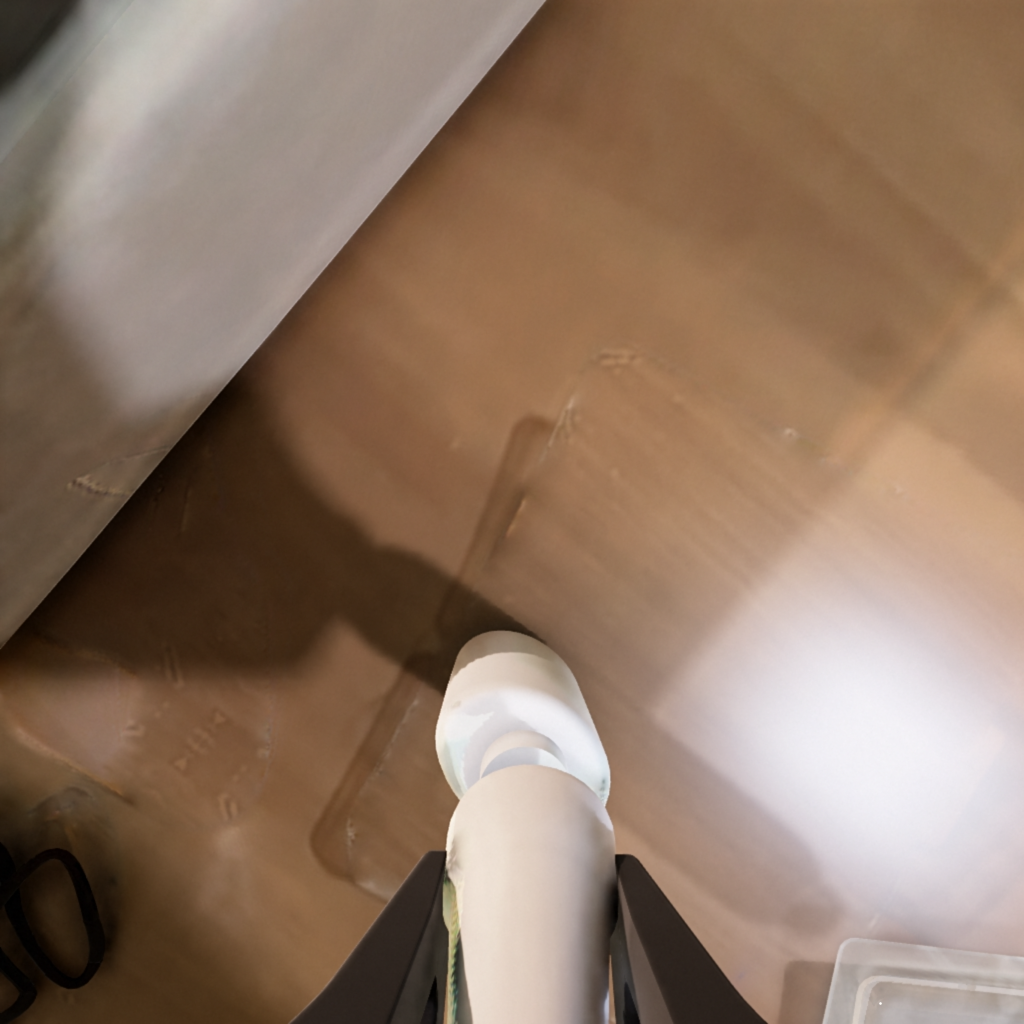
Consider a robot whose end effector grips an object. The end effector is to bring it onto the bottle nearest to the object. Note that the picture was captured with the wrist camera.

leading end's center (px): (531, 835)
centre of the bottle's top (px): (525, 791)
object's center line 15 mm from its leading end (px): (529, 911)
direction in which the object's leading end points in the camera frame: [0.05, -0.21, 0.98]
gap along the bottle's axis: 16.4 mm
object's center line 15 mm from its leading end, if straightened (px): (535, 893)
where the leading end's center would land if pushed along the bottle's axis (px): (527, 787)

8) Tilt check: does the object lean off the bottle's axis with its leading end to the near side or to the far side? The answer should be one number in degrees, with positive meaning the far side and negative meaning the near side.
-9.5

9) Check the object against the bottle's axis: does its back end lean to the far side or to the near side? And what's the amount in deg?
far side, 9.5°

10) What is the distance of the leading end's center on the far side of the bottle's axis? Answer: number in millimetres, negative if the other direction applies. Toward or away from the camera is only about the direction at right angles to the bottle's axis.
-0.6

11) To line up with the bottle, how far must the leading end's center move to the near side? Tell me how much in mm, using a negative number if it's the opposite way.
-0.6

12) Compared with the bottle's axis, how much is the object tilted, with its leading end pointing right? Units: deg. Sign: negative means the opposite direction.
4.0
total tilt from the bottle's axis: 10.3°
